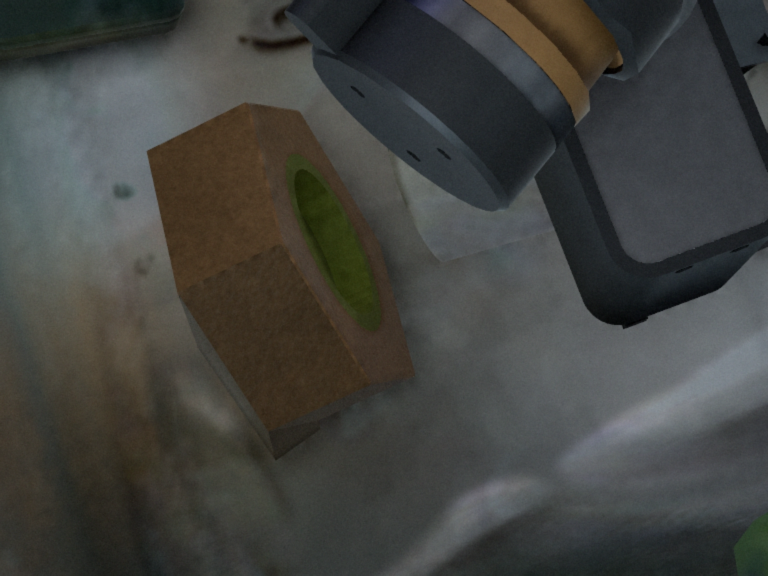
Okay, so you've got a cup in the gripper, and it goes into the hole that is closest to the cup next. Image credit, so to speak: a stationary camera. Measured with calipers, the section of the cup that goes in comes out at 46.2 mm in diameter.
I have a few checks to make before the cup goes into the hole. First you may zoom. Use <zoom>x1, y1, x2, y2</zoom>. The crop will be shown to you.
<zoom>240, 80, 560, 400</zoom>
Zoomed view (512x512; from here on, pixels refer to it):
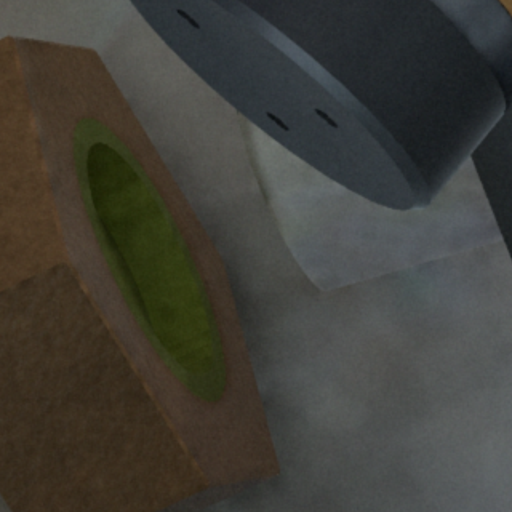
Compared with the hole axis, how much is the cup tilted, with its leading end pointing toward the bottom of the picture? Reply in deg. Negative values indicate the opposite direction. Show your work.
Leading end at (282, 188)
10 mm back along its center line: (328, 169)
If it were straight, that would be at (327, 167)
The difference has a component of 2.1 px toward the bottom of the picture
At about 5.12 px/mm, that's 2.1 / 5.12 = 0.4 mm
Its tail end leans asin(0.4 / 10) = 2° that way, so its leading end points toward the top of the picture
Answer: -2
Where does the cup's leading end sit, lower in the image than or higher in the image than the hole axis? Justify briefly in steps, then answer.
Leading end at (282, 188), hole at (150, 259)
Gap along the axis ≈ 29.5 mm
Pushed straight in, it lands at (150, 251)
Its miss has a component of 6.6 px toward the top of the picture
Scale that way ≈ 5.08 px/mm
Offset = 6.6 / 5.08 = 1.3 mm
Answer: higher
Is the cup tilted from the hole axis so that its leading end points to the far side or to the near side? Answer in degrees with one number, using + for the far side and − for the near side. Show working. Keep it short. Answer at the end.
Leading end at (282, 188)
10 mm back along its center line: (328, 169)
If it were straight, that would be at (327, 167)
The difference has a component of 0.3 px to the far side
At about 1.08 px/mm, that's 0.3 / 1.08 = 0.3 mm
Its tail end leans asin(0.3 / 10) = 2° that way, so its leading end points to the near side
Answer: -2
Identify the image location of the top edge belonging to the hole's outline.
(94, 142)
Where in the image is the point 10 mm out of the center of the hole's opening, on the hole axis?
(195, 237)
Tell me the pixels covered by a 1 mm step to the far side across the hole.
1.3
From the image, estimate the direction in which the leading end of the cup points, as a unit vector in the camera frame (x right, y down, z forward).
[-0.90, 0.38, 0.21]
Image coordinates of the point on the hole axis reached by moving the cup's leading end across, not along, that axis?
(282, 196)
